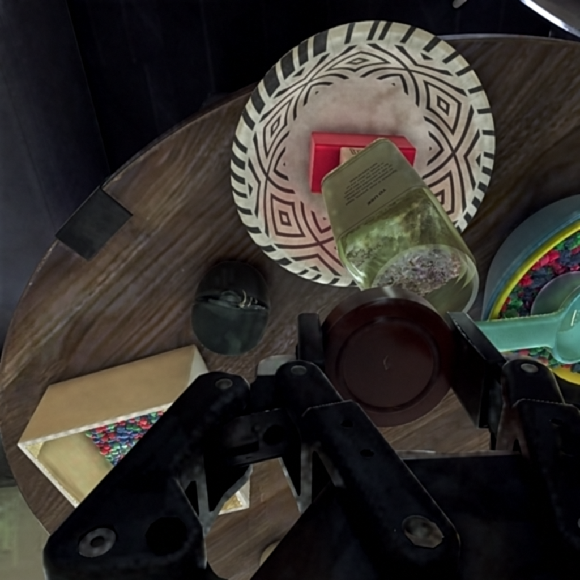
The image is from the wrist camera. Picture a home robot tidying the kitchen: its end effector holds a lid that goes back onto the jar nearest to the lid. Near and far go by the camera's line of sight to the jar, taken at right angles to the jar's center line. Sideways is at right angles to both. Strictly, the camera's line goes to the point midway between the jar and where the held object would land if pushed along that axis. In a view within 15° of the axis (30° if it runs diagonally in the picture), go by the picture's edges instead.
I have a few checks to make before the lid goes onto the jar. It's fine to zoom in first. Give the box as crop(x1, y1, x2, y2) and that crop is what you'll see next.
crop(240, 180, 580, 520)
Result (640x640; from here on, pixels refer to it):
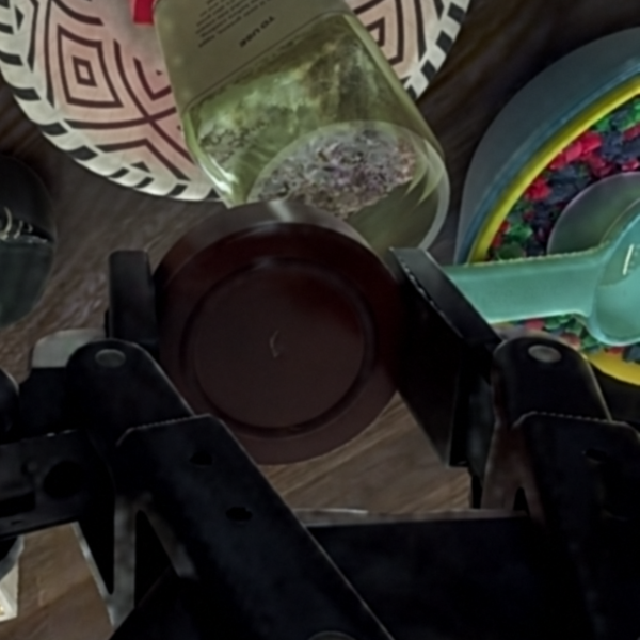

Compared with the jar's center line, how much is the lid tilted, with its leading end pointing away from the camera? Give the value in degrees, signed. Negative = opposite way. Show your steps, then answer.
Leading end at (264, 319)
10 mm back along its center line: (275, 345)
If it were straight, that would be at (276, 357)
The difference has a component of 9.9 px toward the camera
At about 4.44 px/mm, that's 9.9 / 4.44 = 2.2 mm
Its back end leans asin(2.2 / 10) = 13° that way, so its leading end points away from the camera
Final answer: 13

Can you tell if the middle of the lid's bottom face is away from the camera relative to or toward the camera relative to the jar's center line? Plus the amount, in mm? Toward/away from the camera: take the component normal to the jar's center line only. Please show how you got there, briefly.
Leading end at (264, 319), jar at (346, 212)
Gap along the axis ≈ 15.8 mm
Pushed straight on, it lands at (248, 268)
Its miss has a component of 18.3 px away from the camera
Scale that way ≈ 4.22 px/mm
Offset = 18.3 / 4.22 = 4.3 mm
Final answer: away, 4.3 mm

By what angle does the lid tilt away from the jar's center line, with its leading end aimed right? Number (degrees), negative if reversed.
-4

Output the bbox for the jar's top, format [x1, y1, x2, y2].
[244, 120, 449, 293]

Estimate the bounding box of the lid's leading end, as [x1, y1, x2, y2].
[141, 200, 388, 428]

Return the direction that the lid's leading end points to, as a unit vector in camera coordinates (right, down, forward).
[-0.01, -0.32, 0.95]

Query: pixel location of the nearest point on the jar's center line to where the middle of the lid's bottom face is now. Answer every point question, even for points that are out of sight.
(370, 260)
